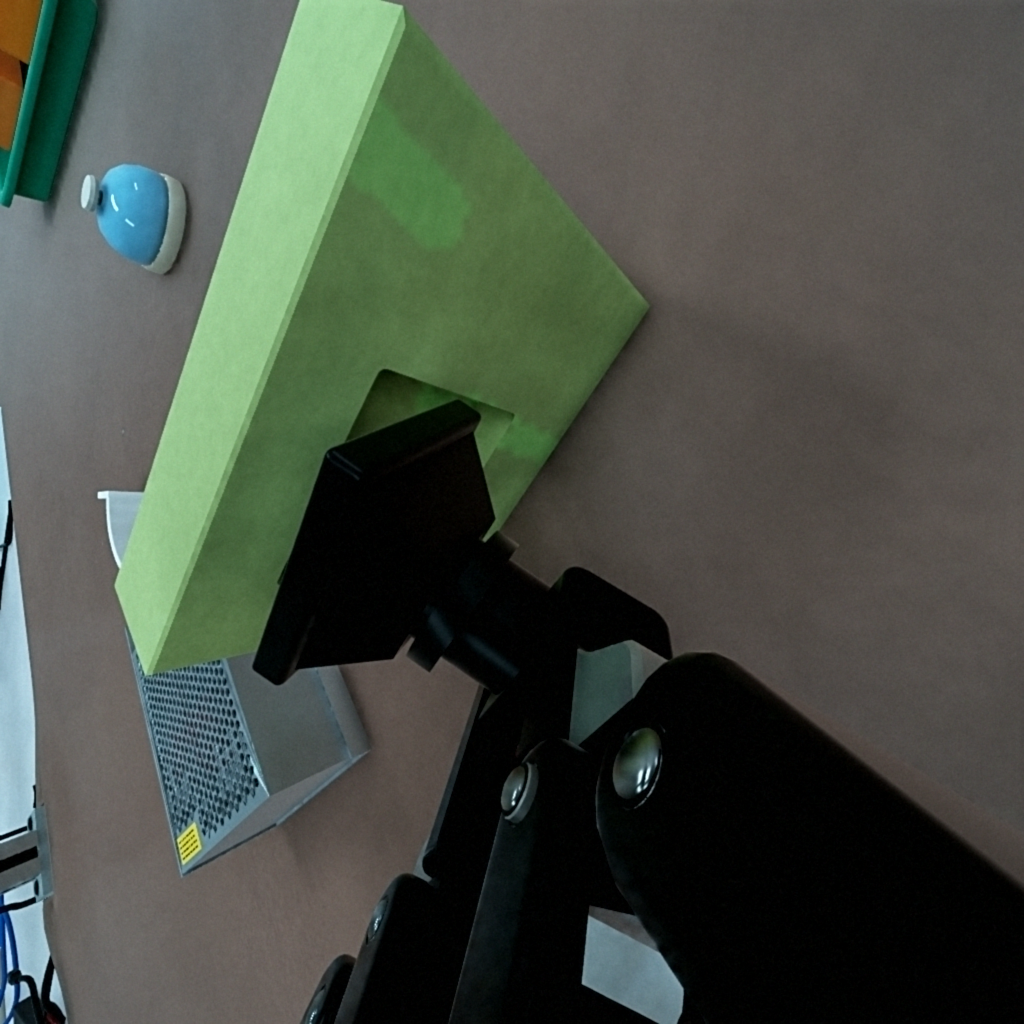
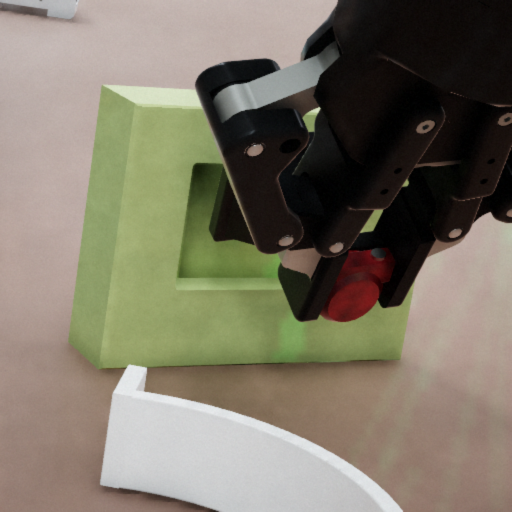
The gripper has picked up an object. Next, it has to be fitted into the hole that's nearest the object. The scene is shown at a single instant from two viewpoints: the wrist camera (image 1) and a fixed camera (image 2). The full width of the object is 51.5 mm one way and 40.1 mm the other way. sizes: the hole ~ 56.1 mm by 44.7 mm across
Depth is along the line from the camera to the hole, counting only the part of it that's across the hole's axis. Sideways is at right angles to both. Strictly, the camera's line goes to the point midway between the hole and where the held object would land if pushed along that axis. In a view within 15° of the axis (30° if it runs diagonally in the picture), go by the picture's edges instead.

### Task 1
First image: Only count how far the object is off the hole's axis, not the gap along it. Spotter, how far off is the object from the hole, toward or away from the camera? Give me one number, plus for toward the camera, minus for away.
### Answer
+18.3 mm

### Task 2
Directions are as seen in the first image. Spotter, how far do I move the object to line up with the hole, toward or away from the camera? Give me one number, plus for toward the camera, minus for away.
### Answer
-18.3 mm

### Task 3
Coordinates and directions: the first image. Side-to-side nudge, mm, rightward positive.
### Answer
12.1 mm

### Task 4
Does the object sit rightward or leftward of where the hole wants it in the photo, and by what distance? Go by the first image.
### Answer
Leftward, 12.1 mm

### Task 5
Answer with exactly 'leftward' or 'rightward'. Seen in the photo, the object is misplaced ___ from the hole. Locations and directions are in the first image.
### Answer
leftward

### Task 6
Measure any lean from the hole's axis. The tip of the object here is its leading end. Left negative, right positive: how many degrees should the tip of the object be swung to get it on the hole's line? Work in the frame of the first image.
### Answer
15°

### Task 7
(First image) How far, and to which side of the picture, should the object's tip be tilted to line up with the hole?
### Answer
15° to the right

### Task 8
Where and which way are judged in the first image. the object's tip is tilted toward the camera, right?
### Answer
yes
